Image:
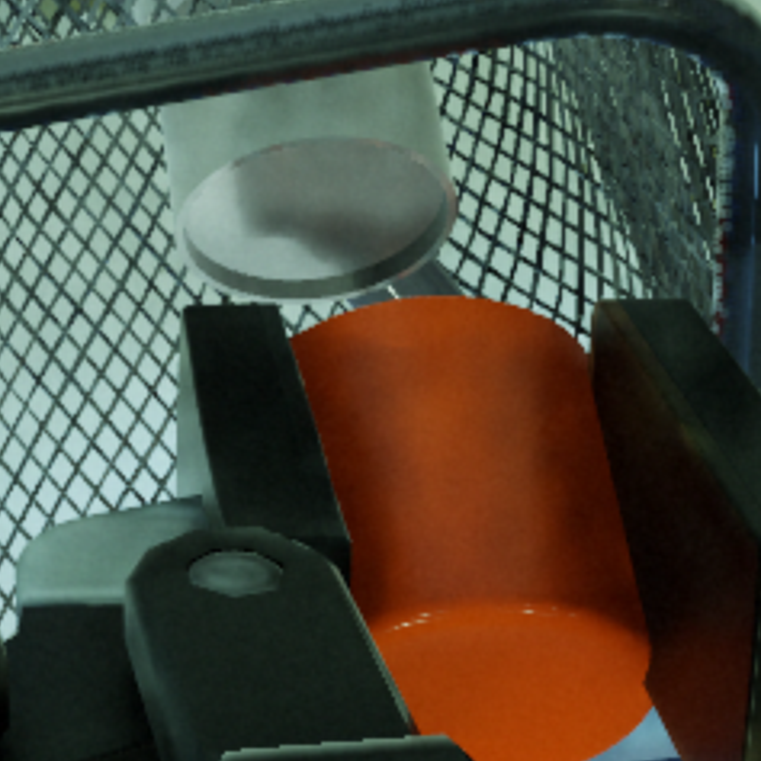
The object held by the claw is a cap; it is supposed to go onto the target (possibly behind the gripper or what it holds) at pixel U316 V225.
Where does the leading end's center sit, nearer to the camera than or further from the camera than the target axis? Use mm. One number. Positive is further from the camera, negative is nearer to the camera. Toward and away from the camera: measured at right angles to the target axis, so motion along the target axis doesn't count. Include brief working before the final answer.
Leading end at (414, 401), target at (316, 225)
Gap along the axis ≈ 19.9 mm
Pushed straight on, it lands at (375, 192)
Its miss has a component of 23.2 px nearer to the camera
Scale that way ≈ 7.17 px/mm
Offset = 23.2 / 7.17 = 3.2 mm
=> -3.2

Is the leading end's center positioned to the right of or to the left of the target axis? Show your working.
Leading end at (414, 401), target at (316, 225)
Gap along the axis ≈ 19.9 mm
Pushed straight on, it lands at (375, 192)
Its miss has a component of 64.1 px to the right
Scale that way ≈ 12.23 px/mm
Offset = 64.1 / 12.23 = 5.2 mm
=> Right

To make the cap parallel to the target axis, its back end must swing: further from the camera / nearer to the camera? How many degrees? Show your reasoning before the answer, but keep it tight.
Leading end at (414, 401)
20 mm back along its center line: (456, 641)
If it were straight, that would be at (460, 646)
The difference has a component of 5.5 px nearer to the camera
At about 6.39 px/mm, that's 5.5 / 6.39 = 0.9 mm
Its back end leans asin(0.9 / 20) = 3° that way, so its leading end points further from the camera
=> Further, 3 degrees
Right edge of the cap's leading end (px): (594, 375)
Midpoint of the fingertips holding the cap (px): (427, 433)
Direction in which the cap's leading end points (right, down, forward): [-0.04, -0.72, 0.70]
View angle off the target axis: 54 degrees
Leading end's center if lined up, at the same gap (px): (350, 433)
